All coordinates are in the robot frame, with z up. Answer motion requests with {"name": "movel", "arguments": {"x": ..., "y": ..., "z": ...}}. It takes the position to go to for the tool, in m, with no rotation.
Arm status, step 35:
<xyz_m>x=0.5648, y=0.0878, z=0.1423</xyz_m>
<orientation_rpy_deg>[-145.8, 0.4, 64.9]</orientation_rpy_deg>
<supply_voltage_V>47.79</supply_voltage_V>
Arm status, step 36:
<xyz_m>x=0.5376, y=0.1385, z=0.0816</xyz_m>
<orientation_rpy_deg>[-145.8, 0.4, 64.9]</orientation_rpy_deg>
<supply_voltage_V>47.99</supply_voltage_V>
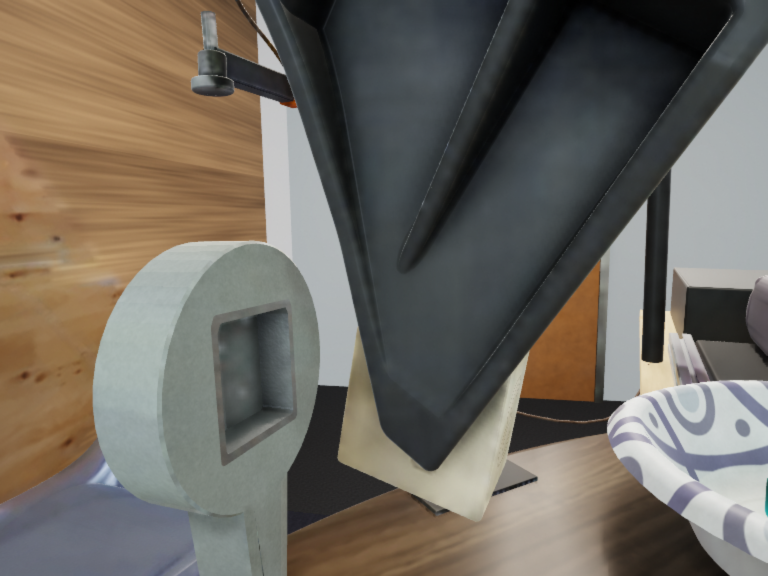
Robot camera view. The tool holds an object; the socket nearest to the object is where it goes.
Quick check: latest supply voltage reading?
47.99 V
